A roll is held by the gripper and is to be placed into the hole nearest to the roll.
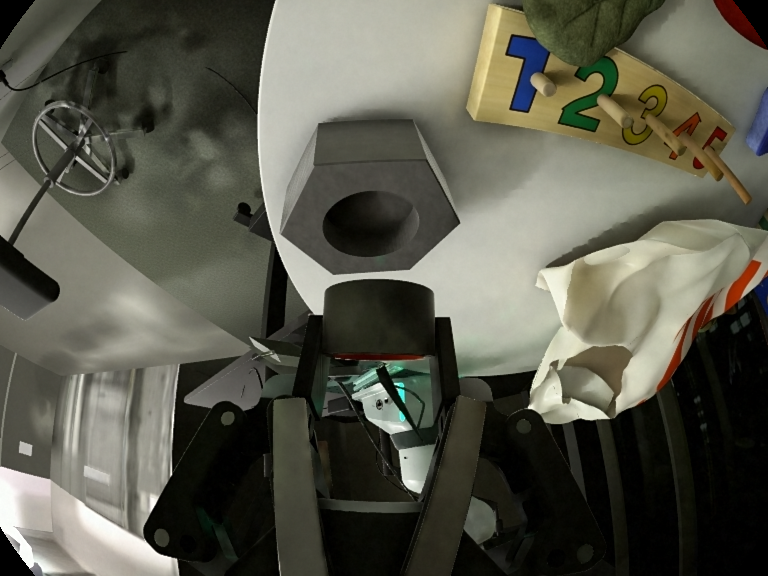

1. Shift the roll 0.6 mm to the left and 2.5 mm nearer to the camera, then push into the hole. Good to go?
Not yet. Tilt the roll's tail end 7 degrees to the right and 15 degrees nearer to the camera, pivoting on its leading end. Then make that move, and push it straight in.
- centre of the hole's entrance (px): [371, 227]
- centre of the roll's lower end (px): [379, 295]
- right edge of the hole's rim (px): [419, 223]
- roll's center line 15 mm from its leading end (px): [378, 330]
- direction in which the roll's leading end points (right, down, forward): [0.01, -0.96, 0.29]
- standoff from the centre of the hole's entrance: 35.9 mm
